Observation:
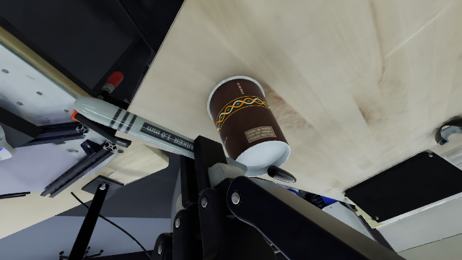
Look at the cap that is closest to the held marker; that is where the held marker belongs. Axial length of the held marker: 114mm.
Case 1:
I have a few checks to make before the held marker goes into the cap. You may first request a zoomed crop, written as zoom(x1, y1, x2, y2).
zoom(200, 120, 300, 220)
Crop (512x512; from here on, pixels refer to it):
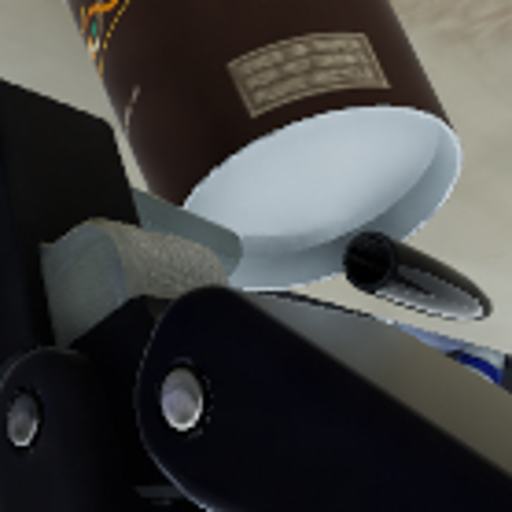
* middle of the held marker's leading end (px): (222, 254)
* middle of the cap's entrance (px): (367, 260)
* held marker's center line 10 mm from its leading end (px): (181, 237)
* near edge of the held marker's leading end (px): (240, 261)
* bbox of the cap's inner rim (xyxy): [347, 235, 389, 285]
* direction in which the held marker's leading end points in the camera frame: [0.72, 0.42, 0.55]
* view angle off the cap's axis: 34 deg
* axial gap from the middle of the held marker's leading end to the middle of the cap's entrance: 44 mm
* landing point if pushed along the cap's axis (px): (366, 305)
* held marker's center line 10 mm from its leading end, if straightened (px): (181, 240)
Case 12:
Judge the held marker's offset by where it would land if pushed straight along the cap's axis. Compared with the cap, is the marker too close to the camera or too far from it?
Too close
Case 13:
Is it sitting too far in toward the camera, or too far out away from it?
Too far in toward the camera
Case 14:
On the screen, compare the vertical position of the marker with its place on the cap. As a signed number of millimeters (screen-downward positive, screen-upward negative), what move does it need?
-9 mm
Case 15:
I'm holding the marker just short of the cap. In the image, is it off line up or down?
down
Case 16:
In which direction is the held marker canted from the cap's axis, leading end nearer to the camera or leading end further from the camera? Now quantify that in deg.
2 deg nearer
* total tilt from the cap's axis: 3 deg
